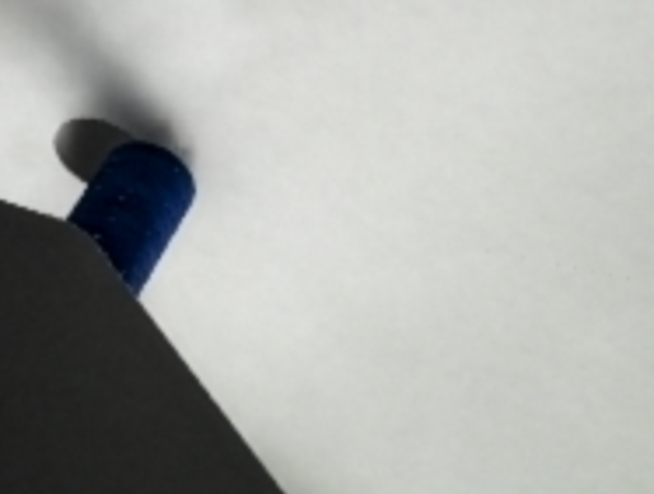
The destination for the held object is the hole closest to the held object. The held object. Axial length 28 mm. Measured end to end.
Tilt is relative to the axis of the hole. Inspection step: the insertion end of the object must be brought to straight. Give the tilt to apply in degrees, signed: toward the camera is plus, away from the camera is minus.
11.7°

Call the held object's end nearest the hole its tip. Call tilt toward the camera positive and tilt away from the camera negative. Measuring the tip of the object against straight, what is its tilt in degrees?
-11.7°

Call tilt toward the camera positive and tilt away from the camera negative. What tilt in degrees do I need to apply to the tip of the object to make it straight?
+11.7°

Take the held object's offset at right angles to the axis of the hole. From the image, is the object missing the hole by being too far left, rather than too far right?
No

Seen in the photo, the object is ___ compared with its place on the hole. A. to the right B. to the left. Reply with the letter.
A

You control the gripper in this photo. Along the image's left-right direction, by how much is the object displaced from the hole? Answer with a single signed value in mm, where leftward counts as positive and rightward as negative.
-4.4 mm

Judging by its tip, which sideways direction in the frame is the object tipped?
Right

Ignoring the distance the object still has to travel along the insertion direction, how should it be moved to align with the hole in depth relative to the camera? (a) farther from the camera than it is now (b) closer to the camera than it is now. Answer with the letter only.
a

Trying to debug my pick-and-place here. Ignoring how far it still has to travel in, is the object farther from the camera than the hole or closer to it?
Closer

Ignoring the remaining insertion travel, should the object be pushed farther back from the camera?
Yes.
